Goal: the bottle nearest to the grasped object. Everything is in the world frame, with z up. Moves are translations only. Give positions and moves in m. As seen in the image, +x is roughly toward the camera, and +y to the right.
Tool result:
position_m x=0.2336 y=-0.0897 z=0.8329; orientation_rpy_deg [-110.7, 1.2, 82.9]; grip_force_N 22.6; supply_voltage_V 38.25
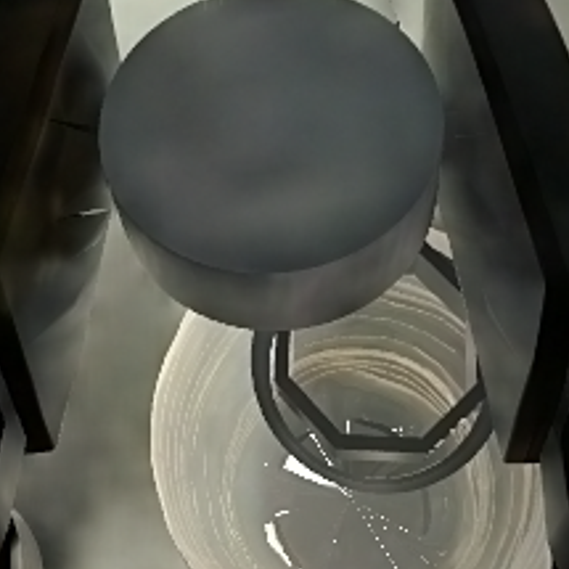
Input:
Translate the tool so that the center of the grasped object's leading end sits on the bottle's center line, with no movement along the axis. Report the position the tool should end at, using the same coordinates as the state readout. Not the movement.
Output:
x=0.2451 y=-0.0817 z=0.8329
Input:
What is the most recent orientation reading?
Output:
[-110.7, 1.2, 82.9]
